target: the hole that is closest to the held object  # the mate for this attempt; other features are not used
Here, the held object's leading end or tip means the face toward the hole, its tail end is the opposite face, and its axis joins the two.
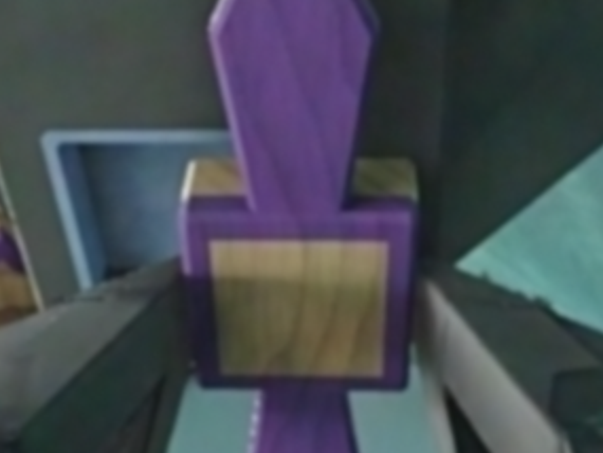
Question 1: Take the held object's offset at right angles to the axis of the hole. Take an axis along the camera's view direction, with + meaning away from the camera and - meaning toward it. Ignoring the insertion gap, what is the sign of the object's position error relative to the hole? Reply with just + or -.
-
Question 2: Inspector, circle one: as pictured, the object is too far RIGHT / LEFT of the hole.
Right
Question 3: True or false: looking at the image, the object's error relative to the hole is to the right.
True
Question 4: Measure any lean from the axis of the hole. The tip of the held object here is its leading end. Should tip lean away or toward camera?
toward
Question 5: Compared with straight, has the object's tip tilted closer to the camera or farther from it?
Farther from the camera.
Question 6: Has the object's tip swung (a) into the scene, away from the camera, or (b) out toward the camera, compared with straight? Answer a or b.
a
